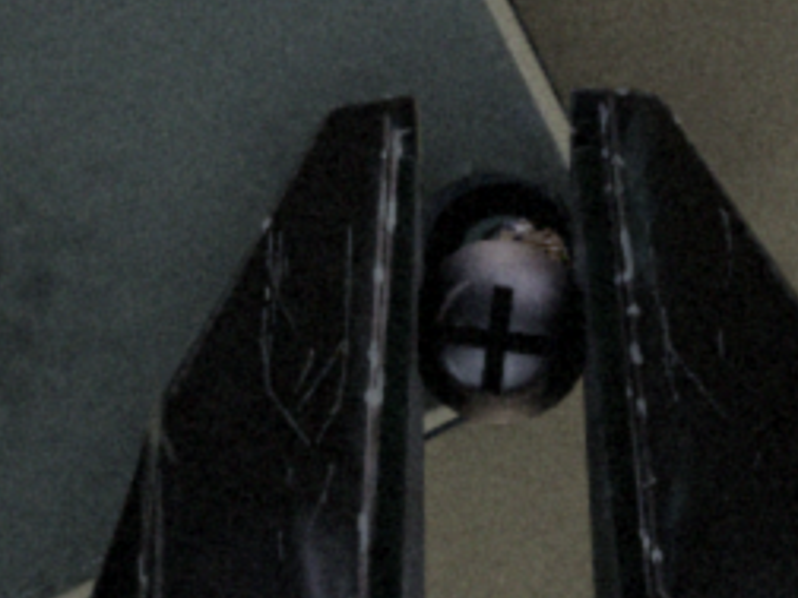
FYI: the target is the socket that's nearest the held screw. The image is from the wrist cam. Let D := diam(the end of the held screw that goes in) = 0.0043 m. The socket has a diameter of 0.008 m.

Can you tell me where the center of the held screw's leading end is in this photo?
[525, 261]
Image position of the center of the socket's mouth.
[489, 257]
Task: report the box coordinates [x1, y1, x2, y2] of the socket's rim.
[404, 172, 575, 344]
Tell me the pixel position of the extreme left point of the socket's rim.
[404, 258]
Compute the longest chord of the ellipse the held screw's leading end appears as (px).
90 px
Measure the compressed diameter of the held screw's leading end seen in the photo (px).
87 px
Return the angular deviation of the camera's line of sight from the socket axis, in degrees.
4°
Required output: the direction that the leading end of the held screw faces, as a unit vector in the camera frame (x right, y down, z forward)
[0.06, -0.04, 1.00]
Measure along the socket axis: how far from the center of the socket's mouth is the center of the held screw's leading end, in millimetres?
Unclear from nearly end-on: about 0 to 8 mm. A side view would settle it.
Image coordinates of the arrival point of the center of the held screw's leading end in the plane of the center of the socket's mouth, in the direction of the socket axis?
[526, 261]
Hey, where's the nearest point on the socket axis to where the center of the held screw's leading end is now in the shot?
[488, 257]
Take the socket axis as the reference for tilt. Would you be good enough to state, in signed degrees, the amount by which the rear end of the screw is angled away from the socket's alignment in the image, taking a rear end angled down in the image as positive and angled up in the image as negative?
+8°
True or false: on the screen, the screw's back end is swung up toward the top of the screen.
False
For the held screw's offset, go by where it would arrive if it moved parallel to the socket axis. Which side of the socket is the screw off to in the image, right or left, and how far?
Right, 1.8 mm
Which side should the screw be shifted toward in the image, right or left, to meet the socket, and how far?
Left, 1.8 mm
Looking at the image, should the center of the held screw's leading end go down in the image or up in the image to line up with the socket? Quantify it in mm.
up, 0.2 mm
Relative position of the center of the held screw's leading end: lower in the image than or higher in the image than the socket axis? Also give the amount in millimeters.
lower, 0.2 mm
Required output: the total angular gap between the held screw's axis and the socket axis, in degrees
8°
